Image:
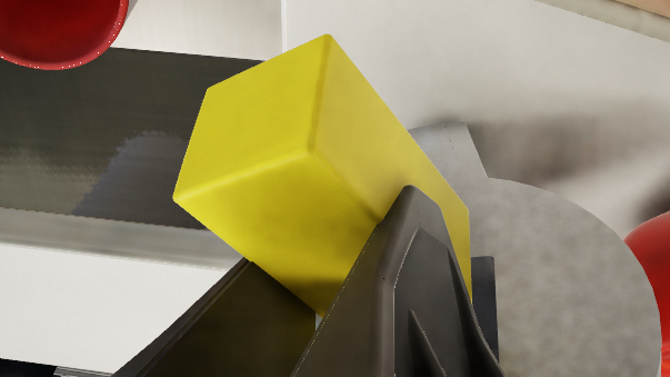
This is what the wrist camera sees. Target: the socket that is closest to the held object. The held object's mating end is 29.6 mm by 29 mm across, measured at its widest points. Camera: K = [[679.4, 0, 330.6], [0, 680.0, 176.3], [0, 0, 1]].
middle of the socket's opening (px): (422, 313)
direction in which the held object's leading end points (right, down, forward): [0.55, 0.56, 0.62]
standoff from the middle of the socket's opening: 7.7 mm
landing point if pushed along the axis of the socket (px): (420, 299)
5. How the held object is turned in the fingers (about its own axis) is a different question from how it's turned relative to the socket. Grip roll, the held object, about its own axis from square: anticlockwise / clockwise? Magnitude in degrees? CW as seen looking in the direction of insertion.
clockwise, 1.1 degrees
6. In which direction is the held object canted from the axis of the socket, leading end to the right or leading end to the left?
right
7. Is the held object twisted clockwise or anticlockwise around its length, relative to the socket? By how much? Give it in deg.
clockwise, 2.0 degrees
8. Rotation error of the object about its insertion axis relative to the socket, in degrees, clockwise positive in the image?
+2.0
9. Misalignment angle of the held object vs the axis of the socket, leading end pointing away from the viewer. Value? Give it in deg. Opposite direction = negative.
6.9
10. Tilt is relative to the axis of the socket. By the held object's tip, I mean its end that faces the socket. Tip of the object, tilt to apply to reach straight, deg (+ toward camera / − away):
6.9°
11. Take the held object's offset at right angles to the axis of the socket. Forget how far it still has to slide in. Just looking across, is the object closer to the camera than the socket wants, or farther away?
farther away
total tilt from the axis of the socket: 20.1 degrees
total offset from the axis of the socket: 4.2 mm
